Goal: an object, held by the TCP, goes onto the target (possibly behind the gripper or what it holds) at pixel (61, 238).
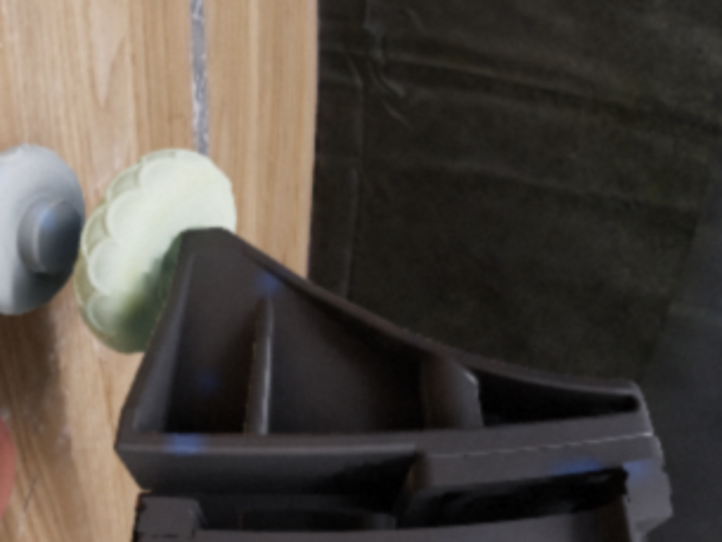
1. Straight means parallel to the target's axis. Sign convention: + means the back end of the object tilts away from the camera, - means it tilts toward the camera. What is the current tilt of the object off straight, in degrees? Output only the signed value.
-5
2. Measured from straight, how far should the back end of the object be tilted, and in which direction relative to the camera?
5°, away from the camera
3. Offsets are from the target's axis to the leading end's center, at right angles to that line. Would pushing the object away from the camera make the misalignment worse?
Yes
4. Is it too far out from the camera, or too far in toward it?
Too far out from the camera, 5 mm.
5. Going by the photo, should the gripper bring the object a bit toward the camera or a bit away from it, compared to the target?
A bit toward the camera, 5 mm.
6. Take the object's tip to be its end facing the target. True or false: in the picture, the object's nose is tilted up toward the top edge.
True
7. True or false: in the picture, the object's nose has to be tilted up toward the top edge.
False
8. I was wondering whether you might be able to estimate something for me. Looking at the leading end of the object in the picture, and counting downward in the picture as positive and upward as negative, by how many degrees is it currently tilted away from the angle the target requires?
-10°
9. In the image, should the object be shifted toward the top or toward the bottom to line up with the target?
Toward the bottom
